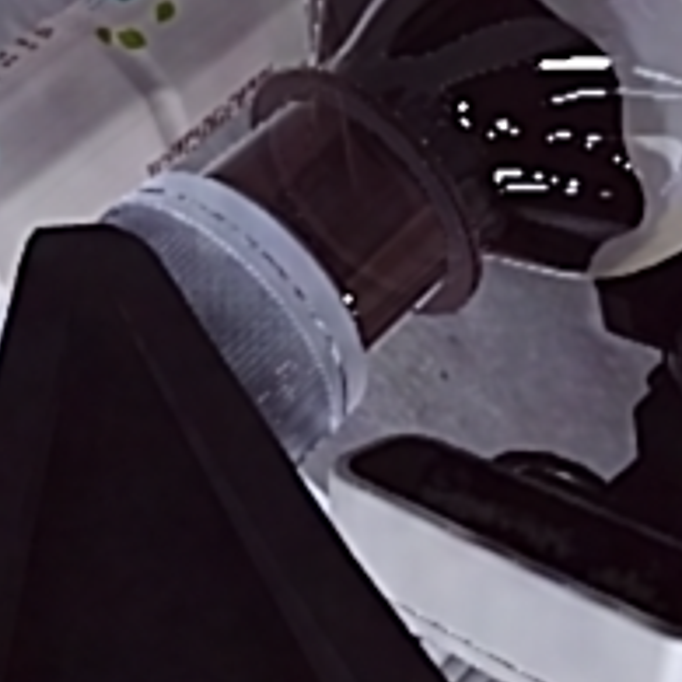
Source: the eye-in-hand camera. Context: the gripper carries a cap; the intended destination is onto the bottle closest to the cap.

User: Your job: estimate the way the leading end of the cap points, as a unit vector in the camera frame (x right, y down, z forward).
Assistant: [0.66, -0.62, 0.43]
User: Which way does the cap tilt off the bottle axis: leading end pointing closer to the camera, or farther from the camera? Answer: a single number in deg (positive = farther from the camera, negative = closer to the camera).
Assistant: 4
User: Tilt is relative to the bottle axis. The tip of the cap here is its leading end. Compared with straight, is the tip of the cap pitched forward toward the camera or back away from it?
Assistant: The tip is pitched back away from the camera.
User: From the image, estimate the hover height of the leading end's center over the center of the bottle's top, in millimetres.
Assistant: 2.9
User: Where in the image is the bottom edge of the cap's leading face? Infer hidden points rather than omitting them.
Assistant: (350, 409)
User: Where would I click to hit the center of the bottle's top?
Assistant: (268, 277)
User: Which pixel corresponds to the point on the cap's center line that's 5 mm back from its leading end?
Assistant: (214, 328)
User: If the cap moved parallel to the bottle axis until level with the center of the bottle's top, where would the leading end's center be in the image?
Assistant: (268, 278)
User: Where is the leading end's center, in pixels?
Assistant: (248, 296)
